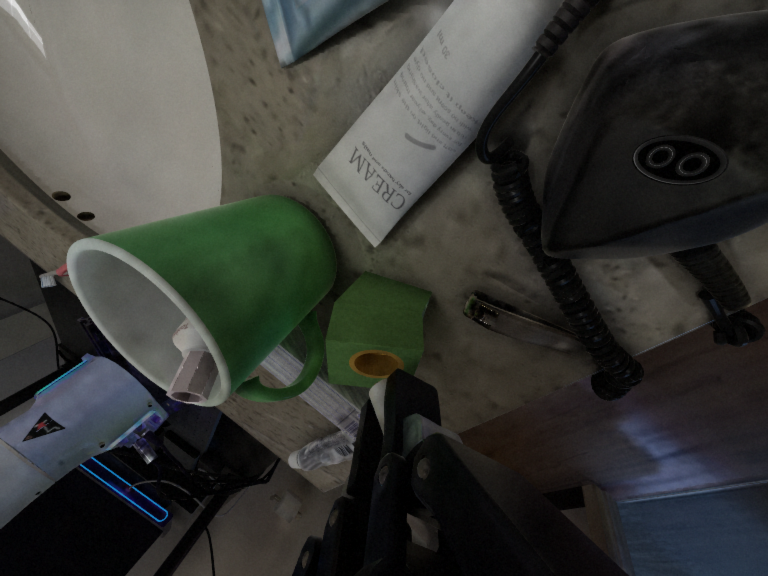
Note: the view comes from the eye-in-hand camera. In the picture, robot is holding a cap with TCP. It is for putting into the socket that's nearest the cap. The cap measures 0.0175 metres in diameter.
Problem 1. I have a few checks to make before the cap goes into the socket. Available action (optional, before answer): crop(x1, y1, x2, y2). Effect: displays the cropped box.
crop(330, 300, 450, 420)
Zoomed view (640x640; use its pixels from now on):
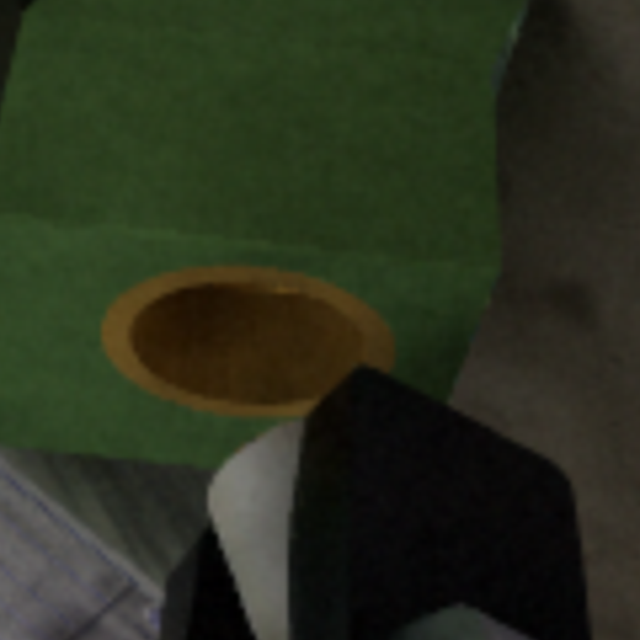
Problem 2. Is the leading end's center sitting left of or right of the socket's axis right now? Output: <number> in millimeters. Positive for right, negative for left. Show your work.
Leading end at (304, 467), socket at (247, 346)
Gap along the axis ≈ 9.7 mm
Pushed straight in, it lands at (310, 361)
Its miss has a component of 64.1 px right
Scale that way ≈ 11.38 px/mm
Offset = 64.1 / 11.38 = 5.6 mm
Answer: +5.6
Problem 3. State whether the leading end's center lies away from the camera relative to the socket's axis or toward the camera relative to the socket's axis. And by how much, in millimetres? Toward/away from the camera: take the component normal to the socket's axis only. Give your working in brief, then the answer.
Leading end at (304, 467), socket at (247, 346)
Gap along the axis ≈ 9.7 mm
Pushed straight in, it lands at (310, 361)
Its miss has a component of 10.0 px away from the camera
Scale that way ≈ 5.69 px/mm
Offset = 10.0 / 5.69 = 1.8 mm
Answer: 1.8 mm away
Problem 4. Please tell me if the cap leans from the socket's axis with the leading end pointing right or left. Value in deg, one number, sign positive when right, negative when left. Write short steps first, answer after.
Leading end at (304, 467)
10 mm back along its center line: (342, 580)
If it were straight, that would be at (298, 588)
The difference has a component of 43.6 px right
At about 12.64 px/mm, that's 43.6 / 12.64 = 3.4 mm
Its rear end leans asin(3.4 / 10) = 20° that way, so its leading end points left
Answer: -20
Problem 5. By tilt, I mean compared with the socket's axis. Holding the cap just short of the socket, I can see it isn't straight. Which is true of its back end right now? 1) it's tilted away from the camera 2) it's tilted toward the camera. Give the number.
2
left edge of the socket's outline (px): (127, 337)
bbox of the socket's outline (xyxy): [129, 282, 367, 404]
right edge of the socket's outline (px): (368, 356)
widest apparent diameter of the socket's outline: 238 px
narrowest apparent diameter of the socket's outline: 121 px
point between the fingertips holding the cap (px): (362, 518)
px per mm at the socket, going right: 11.4
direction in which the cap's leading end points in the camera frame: [-0.29, -0.64, 0.71]
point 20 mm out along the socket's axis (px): (227, 577)
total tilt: 21°
